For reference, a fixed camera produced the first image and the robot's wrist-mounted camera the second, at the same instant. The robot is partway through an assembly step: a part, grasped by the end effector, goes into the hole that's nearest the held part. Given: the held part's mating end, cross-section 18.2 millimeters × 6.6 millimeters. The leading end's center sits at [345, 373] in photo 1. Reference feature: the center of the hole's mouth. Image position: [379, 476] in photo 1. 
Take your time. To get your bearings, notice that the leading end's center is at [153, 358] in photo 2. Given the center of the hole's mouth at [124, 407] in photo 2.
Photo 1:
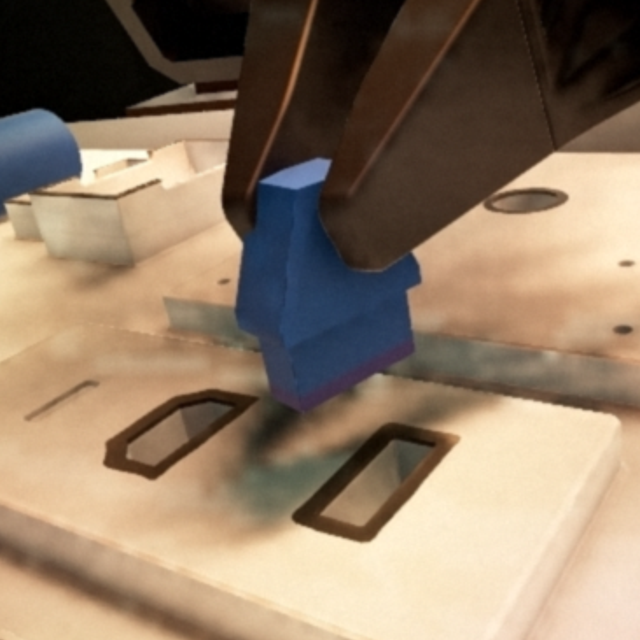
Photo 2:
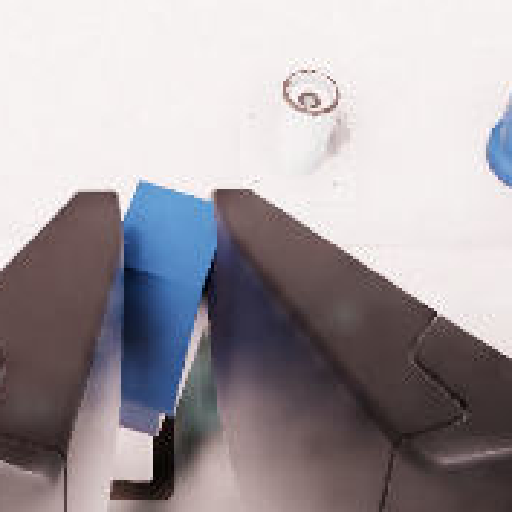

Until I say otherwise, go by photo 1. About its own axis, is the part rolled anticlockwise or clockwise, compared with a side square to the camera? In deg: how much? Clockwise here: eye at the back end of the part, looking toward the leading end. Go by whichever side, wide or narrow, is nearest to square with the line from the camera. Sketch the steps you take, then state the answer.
Across its leading end, its midline runs from [286, 405] to [398, 345]
Square to the camera, that would run from [274, 387] to [416, 360]
So it's rolled about 34° anticlockwise
Answer: 34 deg anticlockwise
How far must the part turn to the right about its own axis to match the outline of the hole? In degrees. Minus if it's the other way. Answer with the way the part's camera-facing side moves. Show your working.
Across its leading end, its midline runs from [286, 405] to [398, 345]
Matched to the hole, that would run from [302, 410] to [383, 341]
So it's rolled about 17° to the left
Answer: 17
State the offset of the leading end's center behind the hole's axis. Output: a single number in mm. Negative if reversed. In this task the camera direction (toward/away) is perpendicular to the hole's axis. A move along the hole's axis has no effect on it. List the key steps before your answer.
Photo 1: leading end at [345, 373], hole at [379, 476]
Photo 2: leading end at [153, 358], hole at [124, 407]
Let g be the gap along the axis, d the offset away from photo 1's camera, and s the offset to the right in photo 1
s ≈ -2.1 mm
In photo 1 it looks 13.2 mm out along the axis: 0.82 g + 0.57 d + 0.01 s = 13.2
In photo 2 it looks 5.7 mm out along the axis: 0.4 g - 0.7 d - 0.59 s = 5.7
Solving: g = 14.7 mm, d = 2.0 mm
Answer: 2.0
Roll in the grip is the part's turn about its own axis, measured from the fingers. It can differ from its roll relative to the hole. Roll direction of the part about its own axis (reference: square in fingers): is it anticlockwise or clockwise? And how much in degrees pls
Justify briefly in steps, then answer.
Across its leading end, its midline runs from [286, 405] to [398, 345]
Square in the fingers, that would run from [305, 411] to [380, 341]
So it's rolled about 20° clockwise
Answer: 20 deg clockwise
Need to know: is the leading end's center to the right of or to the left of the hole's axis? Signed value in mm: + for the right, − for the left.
-2.1
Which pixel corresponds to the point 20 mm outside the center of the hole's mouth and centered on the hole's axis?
[357, 340]
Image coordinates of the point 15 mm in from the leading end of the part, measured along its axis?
[324, 262]
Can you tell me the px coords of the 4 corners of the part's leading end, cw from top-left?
[271, 397], [382, 339], [415, 351], [303, 413]
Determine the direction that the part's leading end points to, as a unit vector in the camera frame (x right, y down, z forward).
[0.14, 0.89, 0.44]
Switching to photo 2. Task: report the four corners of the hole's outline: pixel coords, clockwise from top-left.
[97, 336], [155, 338], [153, 481], [90, 479]
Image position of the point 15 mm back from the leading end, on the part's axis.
[162, 291]
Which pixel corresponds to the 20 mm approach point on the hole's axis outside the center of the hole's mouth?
[129, 333]
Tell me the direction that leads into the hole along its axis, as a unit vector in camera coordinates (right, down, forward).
[0.02, 0.63, 0.78]
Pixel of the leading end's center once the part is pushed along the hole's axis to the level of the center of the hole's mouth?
[147, 410]
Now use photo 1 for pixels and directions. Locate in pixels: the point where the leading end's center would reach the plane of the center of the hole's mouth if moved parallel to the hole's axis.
[362, 470]
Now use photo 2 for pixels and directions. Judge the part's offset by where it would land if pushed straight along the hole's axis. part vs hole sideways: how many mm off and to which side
2.9 mm, right
